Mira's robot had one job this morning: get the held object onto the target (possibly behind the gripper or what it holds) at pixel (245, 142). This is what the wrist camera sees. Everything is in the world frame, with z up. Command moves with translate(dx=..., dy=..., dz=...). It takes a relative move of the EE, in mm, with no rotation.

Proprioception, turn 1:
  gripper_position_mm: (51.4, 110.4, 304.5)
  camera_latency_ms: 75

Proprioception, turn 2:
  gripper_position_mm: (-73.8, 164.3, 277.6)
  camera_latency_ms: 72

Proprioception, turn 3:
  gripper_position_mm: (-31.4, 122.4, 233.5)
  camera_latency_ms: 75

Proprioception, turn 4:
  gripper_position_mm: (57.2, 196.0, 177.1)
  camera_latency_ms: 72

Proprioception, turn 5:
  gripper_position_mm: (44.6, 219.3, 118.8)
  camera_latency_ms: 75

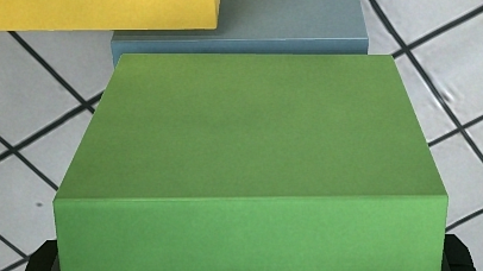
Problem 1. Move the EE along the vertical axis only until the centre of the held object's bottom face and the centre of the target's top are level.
translate(dx=0.0, dy=0.0, dz=-11.4)

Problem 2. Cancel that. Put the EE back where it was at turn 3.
translate(dx=-76.0, dy=-96.9, dz=114.7)

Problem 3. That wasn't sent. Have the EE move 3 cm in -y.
translate(dx=0.0, dy=-30.0, dz=0.0)
